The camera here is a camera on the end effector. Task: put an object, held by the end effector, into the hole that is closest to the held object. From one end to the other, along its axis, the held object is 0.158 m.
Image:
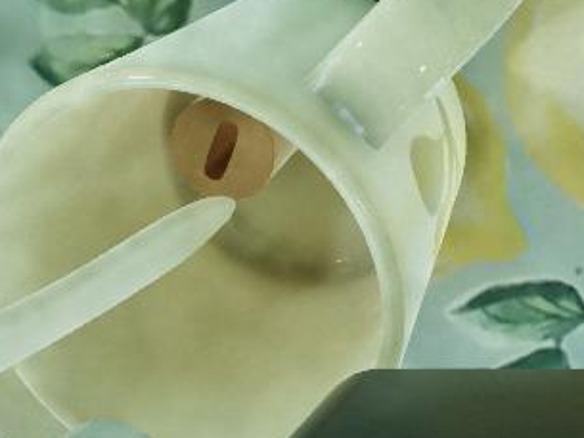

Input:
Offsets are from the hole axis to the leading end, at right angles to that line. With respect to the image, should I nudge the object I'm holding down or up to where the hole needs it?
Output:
up

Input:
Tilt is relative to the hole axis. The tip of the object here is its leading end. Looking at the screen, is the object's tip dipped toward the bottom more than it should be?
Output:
Yes

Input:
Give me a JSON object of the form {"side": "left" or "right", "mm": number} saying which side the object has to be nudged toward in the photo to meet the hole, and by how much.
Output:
{"side": "left", "mm": 5.4}

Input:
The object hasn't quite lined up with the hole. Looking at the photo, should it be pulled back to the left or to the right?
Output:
It should be pulled back to the left.

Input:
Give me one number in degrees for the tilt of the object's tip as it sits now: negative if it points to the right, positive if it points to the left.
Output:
-3.0°
